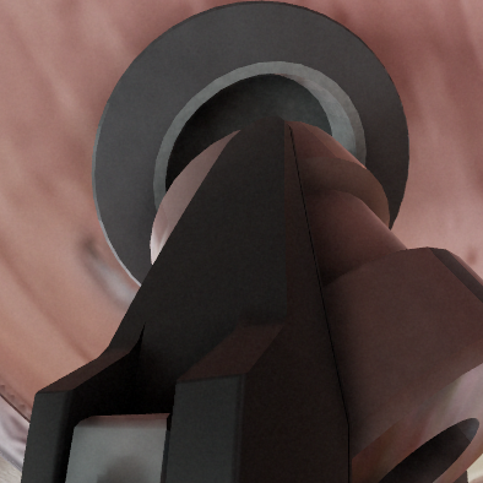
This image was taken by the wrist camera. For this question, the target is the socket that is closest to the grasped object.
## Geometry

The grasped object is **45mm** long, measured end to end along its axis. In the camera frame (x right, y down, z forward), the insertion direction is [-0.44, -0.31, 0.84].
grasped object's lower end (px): [254, 221]
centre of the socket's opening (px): [266, 174]
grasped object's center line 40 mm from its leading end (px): [420, 417]
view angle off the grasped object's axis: 40°
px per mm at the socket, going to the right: 5.5
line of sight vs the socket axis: 21°
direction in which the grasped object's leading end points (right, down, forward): [-0.54, -0.51, 0.67]
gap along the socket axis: 11 mm
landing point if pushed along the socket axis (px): [238, 203]
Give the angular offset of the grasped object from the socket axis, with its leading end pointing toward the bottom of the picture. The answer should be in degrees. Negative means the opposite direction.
-15
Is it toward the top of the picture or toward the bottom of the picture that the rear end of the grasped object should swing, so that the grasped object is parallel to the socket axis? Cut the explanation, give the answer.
up
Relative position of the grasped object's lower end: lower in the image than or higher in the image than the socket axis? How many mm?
lower, 4 mm
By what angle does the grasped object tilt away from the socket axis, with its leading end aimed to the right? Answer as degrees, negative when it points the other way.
-8
